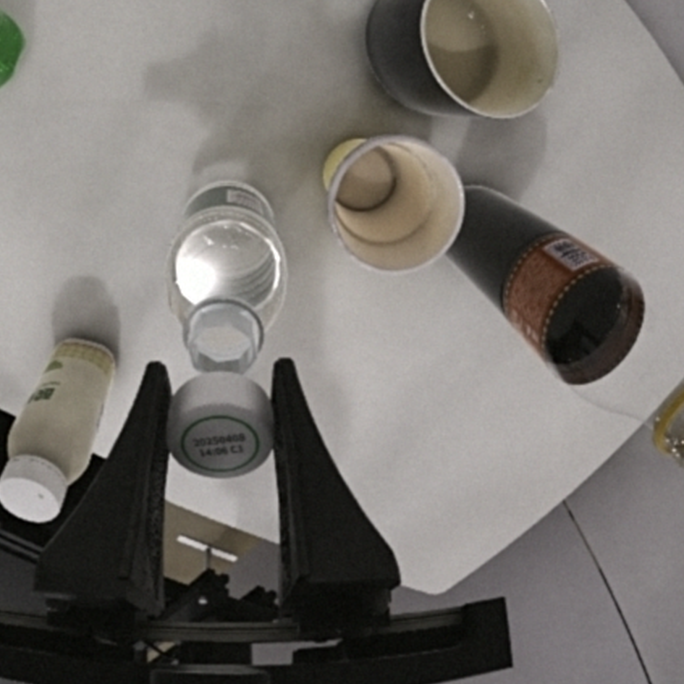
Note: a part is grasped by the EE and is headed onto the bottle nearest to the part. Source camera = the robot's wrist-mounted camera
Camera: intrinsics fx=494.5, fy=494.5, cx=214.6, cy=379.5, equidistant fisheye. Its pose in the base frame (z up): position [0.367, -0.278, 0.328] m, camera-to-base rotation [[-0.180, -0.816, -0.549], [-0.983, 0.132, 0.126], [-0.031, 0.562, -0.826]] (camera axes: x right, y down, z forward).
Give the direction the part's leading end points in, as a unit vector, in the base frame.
[0.05, 0.00, -1.00]
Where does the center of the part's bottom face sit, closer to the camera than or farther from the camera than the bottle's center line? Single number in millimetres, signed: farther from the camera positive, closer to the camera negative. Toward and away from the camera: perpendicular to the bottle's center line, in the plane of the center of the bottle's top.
0.2
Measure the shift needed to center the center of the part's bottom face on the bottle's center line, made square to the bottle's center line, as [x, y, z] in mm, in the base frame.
[0.2, 0.1, 0.0]
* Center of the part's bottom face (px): x=220, y=412
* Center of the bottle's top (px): x=222, y=353
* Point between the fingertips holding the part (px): x=221, y=376
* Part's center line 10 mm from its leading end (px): x=220, y=434
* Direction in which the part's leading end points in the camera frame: [0.03, -0.60, 0.80]
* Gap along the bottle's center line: 34.2 mm
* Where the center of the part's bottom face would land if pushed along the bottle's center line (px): x=222, y=353
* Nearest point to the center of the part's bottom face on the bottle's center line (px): x=220, y=411
